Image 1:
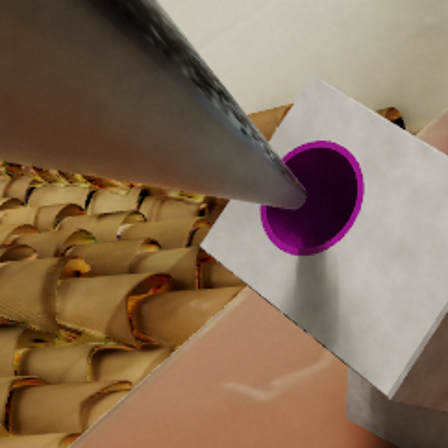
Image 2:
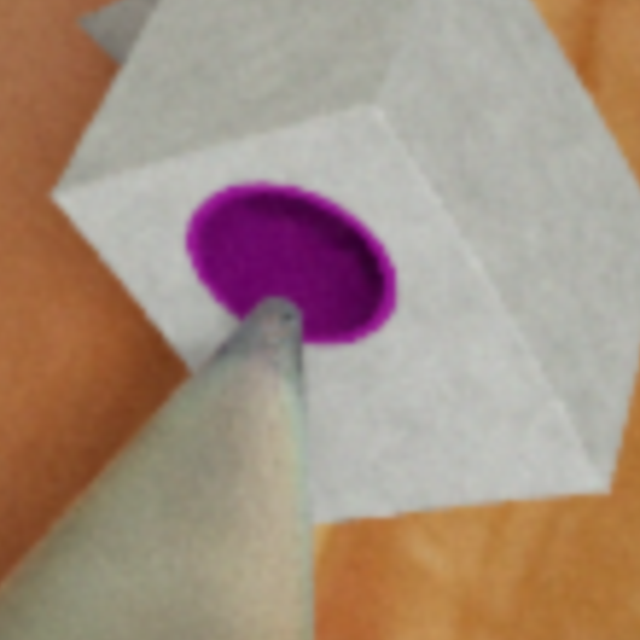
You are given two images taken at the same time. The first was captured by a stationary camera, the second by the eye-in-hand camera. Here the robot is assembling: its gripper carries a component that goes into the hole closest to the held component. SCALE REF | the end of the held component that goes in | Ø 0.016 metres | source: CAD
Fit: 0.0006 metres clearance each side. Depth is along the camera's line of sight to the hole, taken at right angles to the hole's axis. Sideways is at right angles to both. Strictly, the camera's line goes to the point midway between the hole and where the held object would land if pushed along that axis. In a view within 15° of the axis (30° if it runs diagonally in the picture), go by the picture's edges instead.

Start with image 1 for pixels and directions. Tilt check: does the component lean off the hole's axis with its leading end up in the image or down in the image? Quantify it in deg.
down, 2°
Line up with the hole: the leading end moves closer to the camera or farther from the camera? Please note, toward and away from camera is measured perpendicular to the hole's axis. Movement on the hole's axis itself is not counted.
farther
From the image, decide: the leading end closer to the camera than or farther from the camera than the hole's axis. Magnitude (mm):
closer, 2 mm
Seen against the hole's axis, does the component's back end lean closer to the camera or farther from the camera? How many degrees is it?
0°
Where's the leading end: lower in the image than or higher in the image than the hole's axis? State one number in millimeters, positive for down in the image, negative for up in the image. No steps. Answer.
1
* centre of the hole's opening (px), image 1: (311, 197)
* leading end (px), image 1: (302, 201)
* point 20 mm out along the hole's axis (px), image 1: (236, 157)
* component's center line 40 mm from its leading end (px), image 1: (127, 98)
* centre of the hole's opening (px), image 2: (291, 265)
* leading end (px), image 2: (283, 302)
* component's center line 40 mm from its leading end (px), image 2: (189, 562)
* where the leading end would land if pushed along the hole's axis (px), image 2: (291, 282)
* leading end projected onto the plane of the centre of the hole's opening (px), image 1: (314, 207)
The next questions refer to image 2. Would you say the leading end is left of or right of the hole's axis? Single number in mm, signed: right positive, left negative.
1
